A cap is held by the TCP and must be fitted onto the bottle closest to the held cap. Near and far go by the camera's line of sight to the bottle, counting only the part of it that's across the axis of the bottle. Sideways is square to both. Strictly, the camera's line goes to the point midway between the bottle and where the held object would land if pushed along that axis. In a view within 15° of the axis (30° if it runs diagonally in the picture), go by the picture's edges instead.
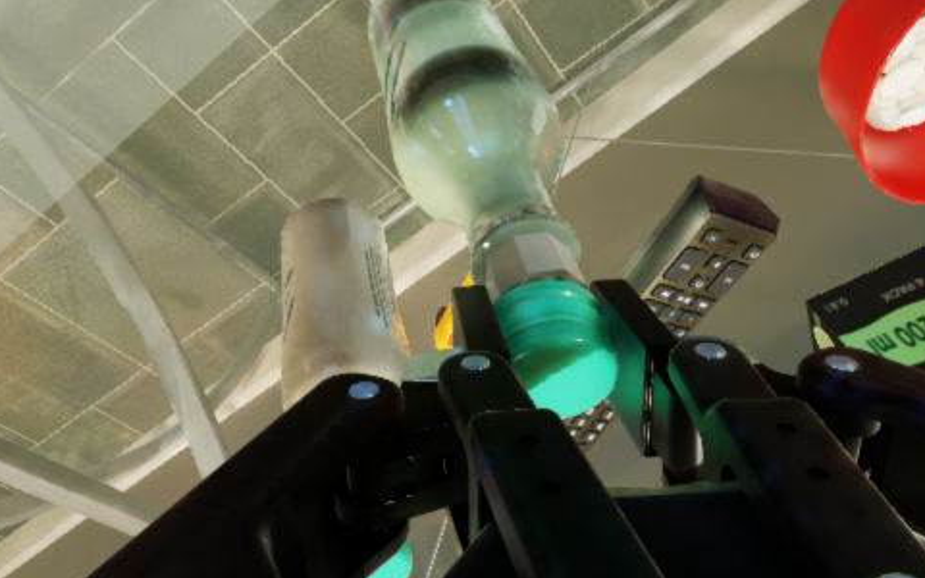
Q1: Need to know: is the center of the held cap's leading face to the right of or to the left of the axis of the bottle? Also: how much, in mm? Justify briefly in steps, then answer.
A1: Leading end at (541, 323), bottle at (542, 304)
Gap along the axis ≈ 5.1 mm
Pushed straight on, it lands at (535, 307)
Its miss has a component of 8.2 px to the left
Scale that way ≈ 4.59 px/mm
Offset = 8.2 / 4.59 = 1.8 mm
Answer: Left, 1.8 mm
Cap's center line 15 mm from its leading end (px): (554, 377)
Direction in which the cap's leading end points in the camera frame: [-0.06, -0.65, 0.76]
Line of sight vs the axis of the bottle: 46 deg
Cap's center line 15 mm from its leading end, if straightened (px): (561, 375)
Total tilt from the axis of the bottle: 6 deg
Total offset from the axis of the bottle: 1.8 mm
